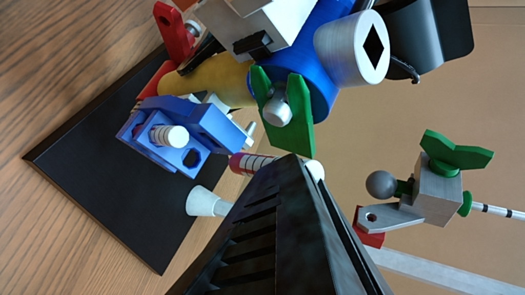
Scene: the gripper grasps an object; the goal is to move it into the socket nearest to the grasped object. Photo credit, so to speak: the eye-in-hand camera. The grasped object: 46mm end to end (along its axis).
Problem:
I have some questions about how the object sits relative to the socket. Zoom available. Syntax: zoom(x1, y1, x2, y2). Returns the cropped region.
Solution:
zoom(150, 60, 320, 230)
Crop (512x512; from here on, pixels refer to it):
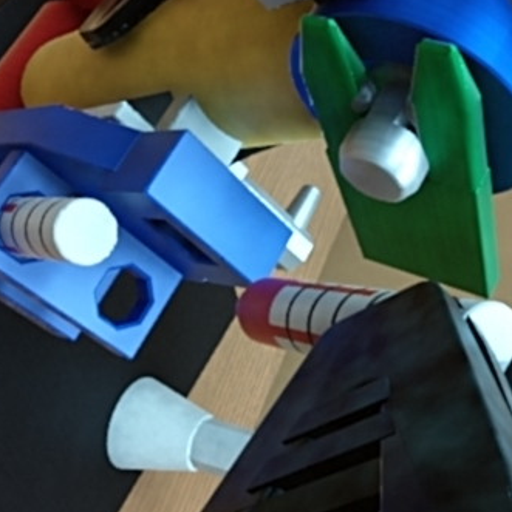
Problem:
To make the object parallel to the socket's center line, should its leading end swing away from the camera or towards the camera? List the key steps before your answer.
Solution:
If it were straight, the object would be seen about 38° from end-on
It's seen about 27° from end-on
Its rear end leans 38 - 27 = 11° towards the camera, so its leading end points away from the camera
Answer: towards
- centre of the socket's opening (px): [124, 296]
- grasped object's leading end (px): [258, 308]
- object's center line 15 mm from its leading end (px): [314, 319]
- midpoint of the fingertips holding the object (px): [414, 330]
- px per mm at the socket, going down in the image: 6.0
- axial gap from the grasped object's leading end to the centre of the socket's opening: 35.4 mm
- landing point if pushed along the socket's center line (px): [128, 285]
